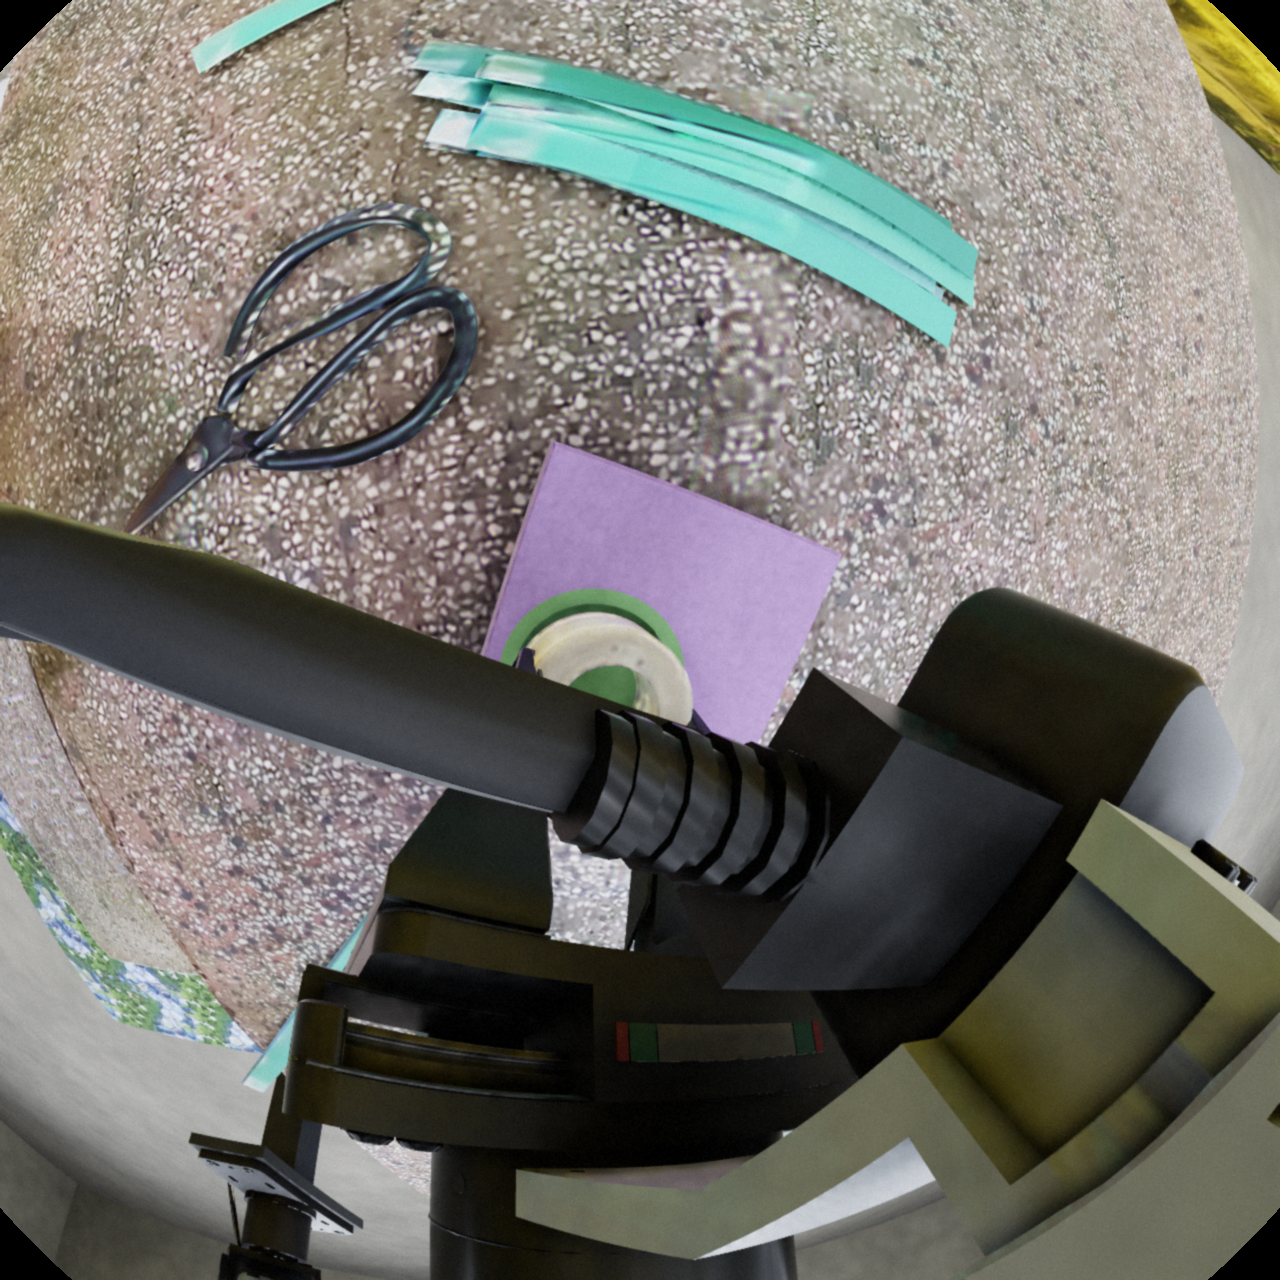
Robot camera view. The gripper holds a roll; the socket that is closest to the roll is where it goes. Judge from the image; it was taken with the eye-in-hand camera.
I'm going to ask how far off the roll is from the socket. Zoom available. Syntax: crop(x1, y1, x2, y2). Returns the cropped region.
crop(440, 530, 710, 800)
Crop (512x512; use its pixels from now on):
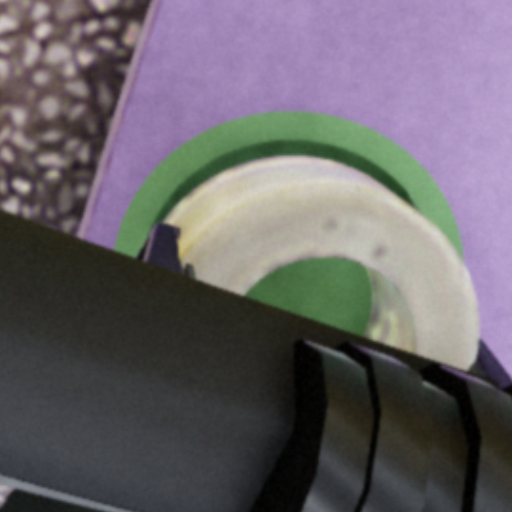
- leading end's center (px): (287,304)
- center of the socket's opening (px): (290,283)
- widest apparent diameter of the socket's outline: 297 px
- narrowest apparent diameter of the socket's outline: 273 px
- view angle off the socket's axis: 23°
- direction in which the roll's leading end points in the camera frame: [-0.30, -0.25, 0.92]
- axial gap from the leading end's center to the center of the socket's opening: 13.8 mm
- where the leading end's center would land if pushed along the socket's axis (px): (277,267)
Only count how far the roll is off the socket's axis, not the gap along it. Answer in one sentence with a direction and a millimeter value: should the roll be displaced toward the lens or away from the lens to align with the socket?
It should be displaced 3.1 mm away from the lens.
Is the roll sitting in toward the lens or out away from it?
in
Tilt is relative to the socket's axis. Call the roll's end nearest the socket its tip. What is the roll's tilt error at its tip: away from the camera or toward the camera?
The tip is off by 2° away from the camera.
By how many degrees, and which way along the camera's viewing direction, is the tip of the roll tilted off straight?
2° away from the camera
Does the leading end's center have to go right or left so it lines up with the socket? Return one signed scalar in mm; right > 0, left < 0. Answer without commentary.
1.2
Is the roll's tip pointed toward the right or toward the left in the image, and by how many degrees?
Toward the left, 8°
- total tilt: 8°
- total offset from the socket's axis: 3.3 mm
